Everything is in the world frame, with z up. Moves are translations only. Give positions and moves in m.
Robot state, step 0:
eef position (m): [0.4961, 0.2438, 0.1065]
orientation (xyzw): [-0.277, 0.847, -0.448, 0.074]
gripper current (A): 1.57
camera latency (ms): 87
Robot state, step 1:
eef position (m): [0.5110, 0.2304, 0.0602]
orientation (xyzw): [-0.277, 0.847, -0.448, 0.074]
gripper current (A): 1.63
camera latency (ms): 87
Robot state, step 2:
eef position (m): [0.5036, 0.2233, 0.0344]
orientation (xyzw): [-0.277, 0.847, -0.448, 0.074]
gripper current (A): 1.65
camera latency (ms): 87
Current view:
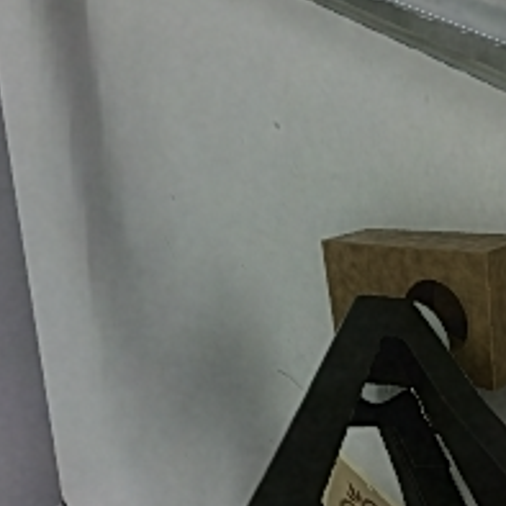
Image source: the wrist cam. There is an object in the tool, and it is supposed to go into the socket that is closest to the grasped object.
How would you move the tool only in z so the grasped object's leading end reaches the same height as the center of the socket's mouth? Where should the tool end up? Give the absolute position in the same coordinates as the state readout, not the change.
[0.5036, 0.2233, 0.0320]
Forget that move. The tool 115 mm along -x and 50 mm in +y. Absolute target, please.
[0.3886, 0.2733, 0.0344]
